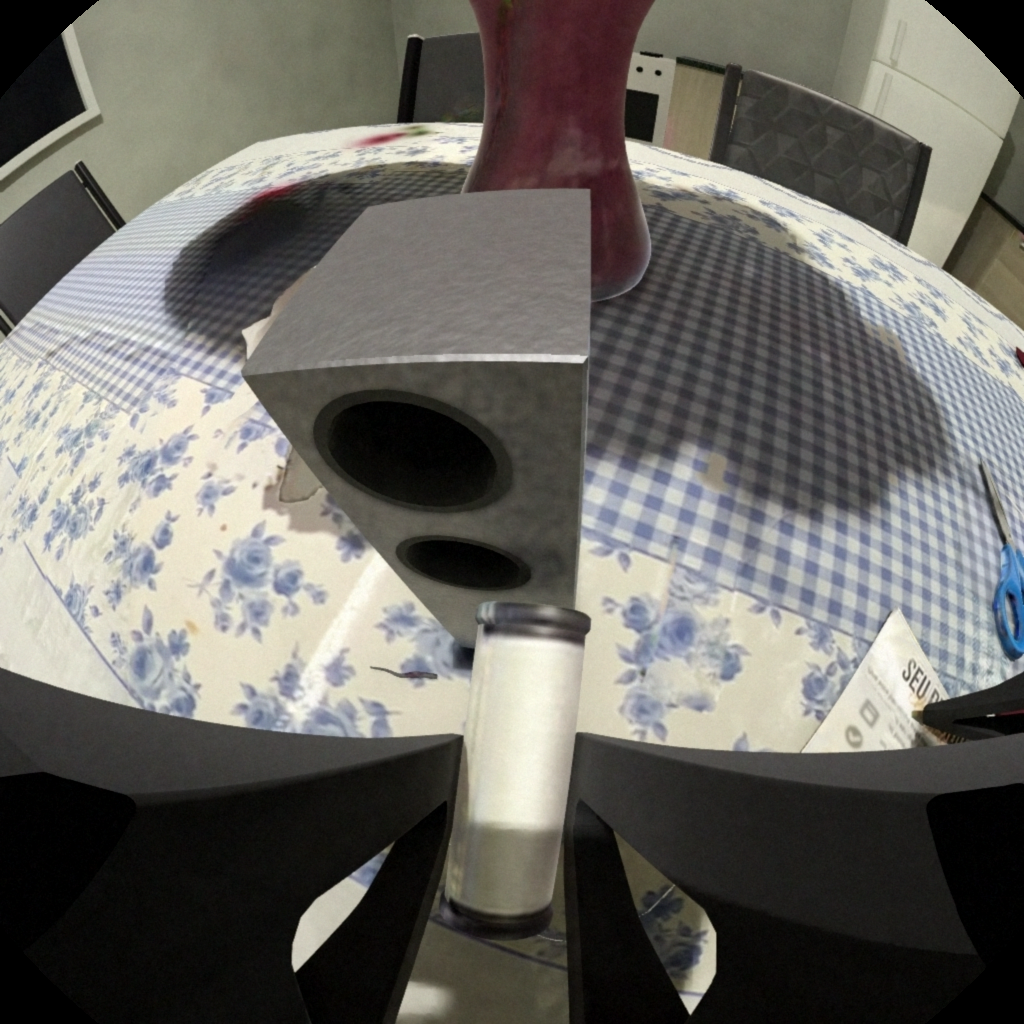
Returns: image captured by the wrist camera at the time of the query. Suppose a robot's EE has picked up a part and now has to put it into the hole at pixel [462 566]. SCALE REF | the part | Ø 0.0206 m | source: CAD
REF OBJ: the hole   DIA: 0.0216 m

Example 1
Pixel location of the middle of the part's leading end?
(534, 611)
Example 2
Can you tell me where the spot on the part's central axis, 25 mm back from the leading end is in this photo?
(518, 749)
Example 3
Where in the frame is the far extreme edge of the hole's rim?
(463, 585)
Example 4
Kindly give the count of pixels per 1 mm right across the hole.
5.4
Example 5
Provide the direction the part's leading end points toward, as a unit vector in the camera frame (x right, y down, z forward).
[0.12, -0.93, 0.34]
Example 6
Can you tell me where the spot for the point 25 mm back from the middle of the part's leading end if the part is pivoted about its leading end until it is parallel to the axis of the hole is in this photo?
(515, 751)
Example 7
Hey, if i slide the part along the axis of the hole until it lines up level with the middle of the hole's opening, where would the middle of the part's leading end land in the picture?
(538, 579)
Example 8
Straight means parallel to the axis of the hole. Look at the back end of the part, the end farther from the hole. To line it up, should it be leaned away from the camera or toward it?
Toward it
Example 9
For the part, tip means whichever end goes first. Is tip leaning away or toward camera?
toward
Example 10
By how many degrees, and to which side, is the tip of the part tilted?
2° to the left
